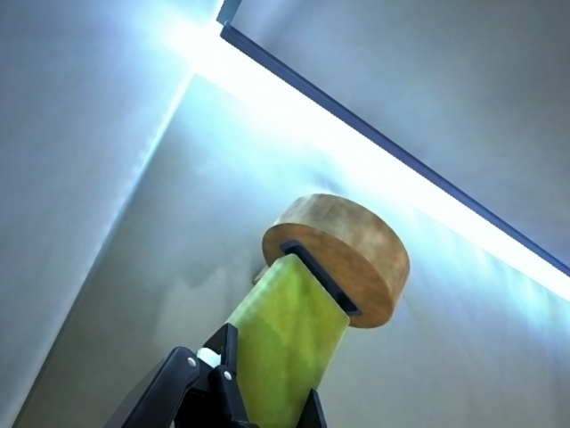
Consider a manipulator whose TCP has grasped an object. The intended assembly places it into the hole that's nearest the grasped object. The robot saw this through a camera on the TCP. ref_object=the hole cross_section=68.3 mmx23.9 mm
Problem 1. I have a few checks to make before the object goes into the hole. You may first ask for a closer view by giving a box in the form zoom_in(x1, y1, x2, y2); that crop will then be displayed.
zoom_in(170, 170, 410, 410)
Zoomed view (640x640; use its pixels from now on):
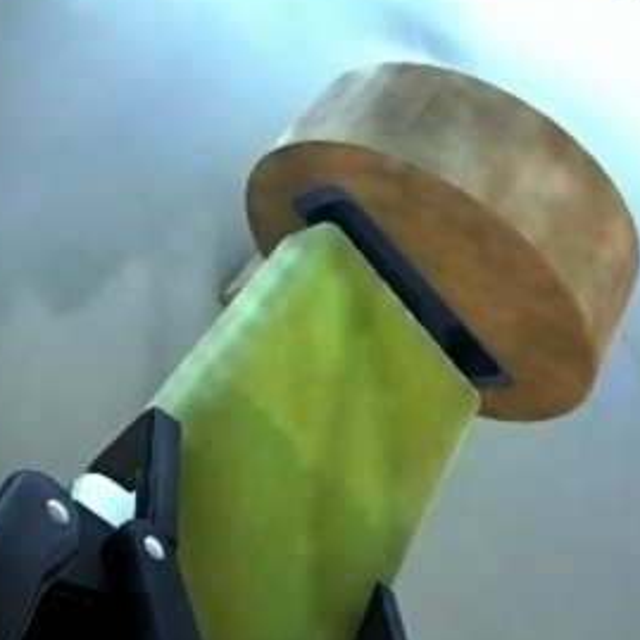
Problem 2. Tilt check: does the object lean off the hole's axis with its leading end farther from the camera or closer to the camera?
Farther
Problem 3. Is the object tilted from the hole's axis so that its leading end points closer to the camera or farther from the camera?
Farther
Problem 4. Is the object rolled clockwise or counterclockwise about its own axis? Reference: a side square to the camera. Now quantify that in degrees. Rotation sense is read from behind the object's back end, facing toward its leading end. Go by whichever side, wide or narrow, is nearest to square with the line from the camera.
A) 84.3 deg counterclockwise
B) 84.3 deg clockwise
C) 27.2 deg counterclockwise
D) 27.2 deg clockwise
D
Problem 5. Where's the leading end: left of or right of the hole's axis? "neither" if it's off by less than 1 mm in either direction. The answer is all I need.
neither
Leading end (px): [386, 313]
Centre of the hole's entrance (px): [401, 293]
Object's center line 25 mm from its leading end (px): [341, 384]
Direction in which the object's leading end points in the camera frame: [0.52, -0.55, 0.65]
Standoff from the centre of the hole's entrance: 8.0 mm
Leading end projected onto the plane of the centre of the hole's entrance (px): [400, 292]
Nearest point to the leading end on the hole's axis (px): [387, 314]
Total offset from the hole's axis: 0.4 mm
